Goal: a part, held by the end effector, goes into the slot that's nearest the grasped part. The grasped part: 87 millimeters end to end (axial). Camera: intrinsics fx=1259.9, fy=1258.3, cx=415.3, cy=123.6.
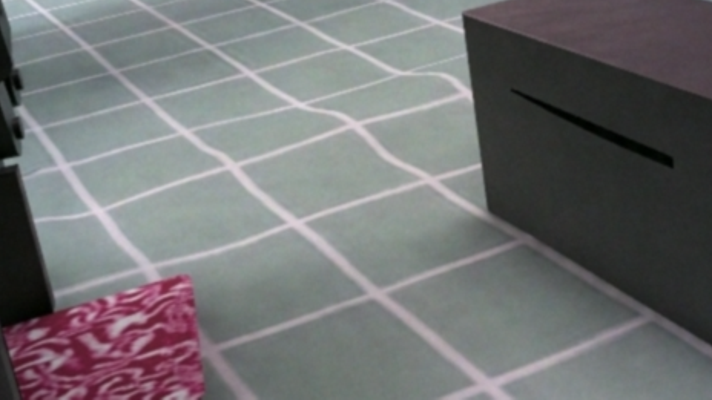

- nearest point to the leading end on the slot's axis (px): x=208, y=244

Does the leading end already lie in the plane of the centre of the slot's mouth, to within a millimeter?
no
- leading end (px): x=198, y=329
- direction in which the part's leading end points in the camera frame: [0.95, -0.28, 0.13]

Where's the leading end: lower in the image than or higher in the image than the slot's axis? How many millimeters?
14.6 mm lower

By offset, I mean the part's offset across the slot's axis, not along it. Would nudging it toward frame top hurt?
No
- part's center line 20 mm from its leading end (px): x=100, y=359
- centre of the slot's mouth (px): x=584, y=124

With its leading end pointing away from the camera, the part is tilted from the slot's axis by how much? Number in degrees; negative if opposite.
-14.7
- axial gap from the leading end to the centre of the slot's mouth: 80.4 mm

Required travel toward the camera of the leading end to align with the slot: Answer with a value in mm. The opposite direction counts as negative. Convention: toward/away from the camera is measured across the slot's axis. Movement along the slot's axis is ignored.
33.7
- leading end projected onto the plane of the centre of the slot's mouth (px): x=535, y=213
